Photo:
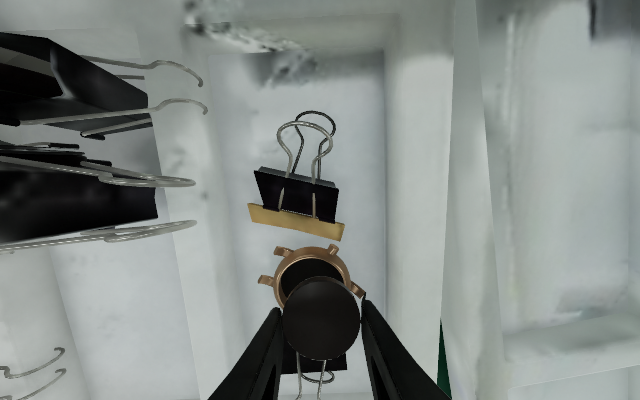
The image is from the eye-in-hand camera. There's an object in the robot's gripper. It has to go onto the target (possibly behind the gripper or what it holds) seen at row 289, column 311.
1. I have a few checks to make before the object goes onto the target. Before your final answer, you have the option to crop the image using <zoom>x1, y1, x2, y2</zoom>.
<zoom>260, 220, 420, 380</zoom>
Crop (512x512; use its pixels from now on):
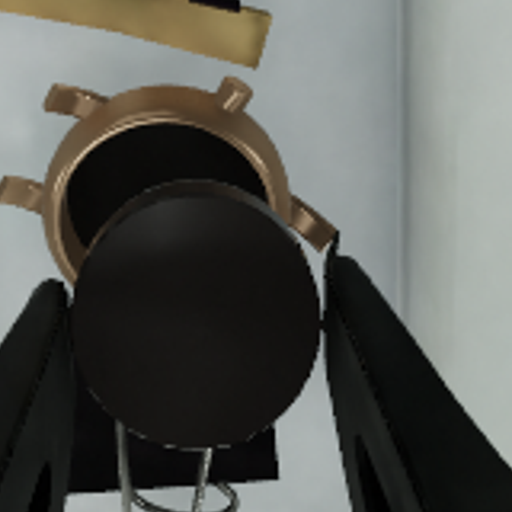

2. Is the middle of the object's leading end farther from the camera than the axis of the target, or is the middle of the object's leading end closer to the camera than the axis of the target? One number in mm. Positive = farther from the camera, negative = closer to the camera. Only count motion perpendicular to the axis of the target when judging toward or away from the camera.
+4.4

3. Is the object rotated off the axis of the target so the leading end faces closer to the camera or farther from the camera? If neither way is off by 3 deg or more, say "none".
farther

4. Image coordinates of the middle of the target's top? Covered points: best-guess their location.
[165, 222]

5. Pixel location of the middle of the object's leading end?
[195, 296]

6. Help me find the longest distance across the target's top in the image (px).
242 px

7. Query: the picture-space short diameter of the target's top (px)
222 px

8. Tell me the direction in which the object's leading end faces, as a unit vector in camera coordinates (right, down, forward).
[0.01, 0.04, 1.00]

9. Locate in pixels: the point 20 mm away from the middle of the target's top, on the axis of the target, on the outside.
[160, 310]

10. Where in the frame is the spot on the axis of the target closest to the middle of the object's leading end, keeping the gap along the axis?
[162, 268]

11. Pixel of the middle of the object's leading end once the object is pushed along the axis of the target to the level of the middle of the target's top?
[195, 248]
